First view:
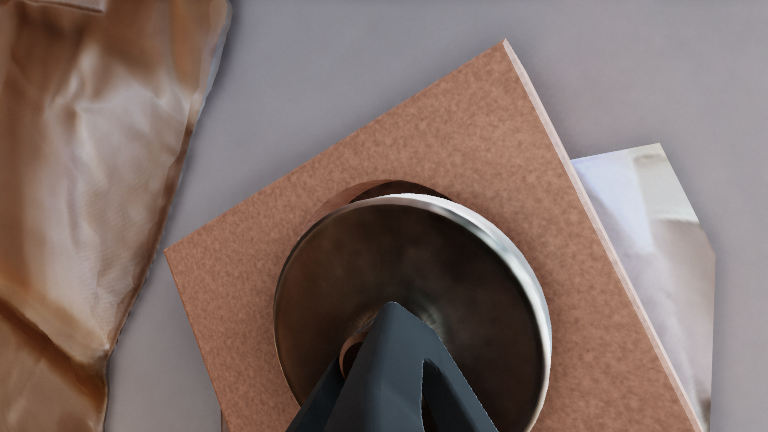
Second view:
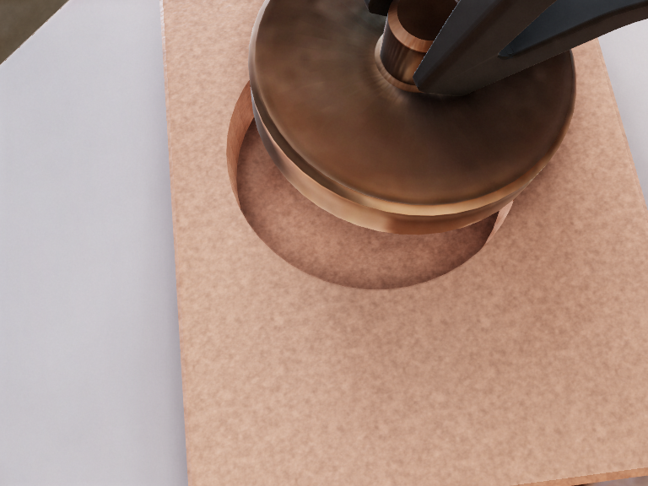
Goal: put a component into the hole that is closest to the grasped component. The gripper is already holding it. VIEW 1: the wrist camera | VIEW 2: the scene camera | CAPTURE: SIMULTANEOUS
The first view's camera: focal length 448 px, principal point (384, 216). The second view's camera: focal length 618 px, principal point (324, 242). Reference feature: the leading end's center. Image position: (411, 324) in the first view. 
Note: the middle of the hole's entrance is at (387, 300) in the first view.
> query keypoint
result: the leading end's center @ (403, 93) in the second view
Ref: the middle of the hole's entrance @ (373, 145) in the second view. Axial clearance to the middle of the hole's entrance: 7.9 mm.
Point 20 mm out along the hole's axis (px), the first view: (353, 320)
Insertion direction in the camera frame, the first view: [0.42, -0.06, 0.90]
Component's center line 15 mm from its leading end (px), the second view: (416, 53)
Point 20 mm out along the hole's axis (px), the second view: (379, 102)
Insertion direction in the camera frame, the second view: [0.01, 0.28, 0.96]
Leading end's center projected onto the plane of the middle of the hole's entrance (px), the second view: (399, 110)
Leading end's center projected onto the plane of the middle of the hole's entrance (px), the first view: (421, 316)

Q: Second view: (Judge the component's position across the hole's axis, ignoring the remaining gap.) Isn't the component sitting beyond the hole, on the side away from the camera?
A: Yes

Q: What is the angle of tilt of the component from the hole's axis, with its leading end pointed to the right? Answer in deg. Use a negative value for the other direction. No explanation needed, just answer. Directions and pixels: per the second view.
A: -3.1

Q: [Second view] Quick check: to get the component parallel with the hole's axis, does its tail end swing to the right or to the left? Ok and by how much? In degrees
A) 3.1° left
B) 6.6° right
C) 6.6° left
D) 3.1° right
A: A
